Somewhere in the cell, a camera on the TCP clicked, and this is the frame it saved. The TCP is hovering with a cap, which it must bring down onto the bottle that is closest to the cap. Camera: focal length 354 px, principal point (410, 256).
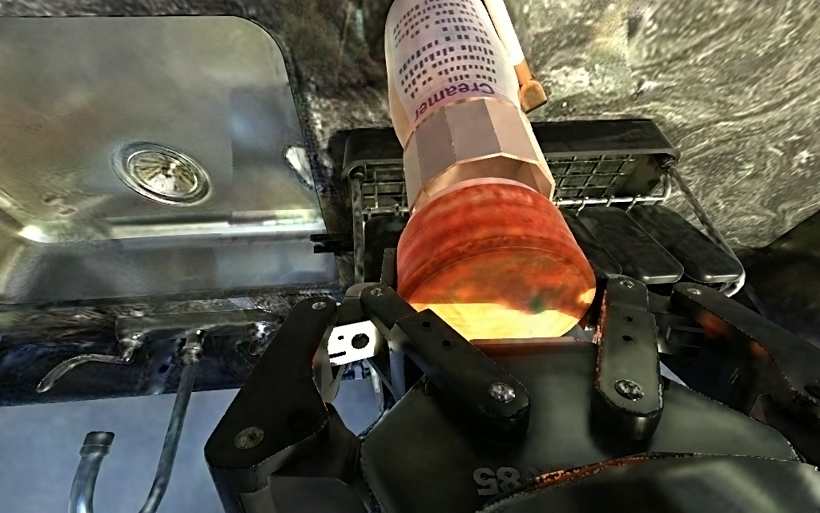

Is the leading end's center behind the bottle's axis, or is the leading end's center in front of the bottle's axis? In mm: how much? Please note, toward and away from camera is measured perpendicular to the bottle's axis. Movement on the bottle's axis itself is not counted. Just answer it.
4.2 mm behind
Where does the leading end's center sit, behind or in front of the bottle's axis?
behind
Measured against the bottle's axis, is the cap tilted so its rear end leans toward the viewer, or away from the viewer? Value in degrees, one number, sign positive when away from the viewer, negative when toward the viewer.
-11
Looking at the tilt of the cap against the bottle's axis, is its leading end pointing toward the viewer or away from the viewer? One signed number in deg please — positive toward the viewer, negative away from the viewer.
-11
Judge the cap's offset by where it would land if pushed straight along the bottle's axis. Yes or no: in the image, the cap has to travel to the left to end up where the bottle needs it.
No
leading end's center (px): (477, 241)
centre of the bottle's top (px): (480, 210)
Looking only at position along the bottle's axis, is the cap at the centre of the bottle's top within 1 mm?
no
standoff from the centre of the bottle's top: 12.9 mm
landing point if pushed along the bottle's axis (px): (471, 218)
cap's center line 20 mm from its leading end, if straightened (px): (486, 280)
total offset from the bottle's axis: 6.4 mm
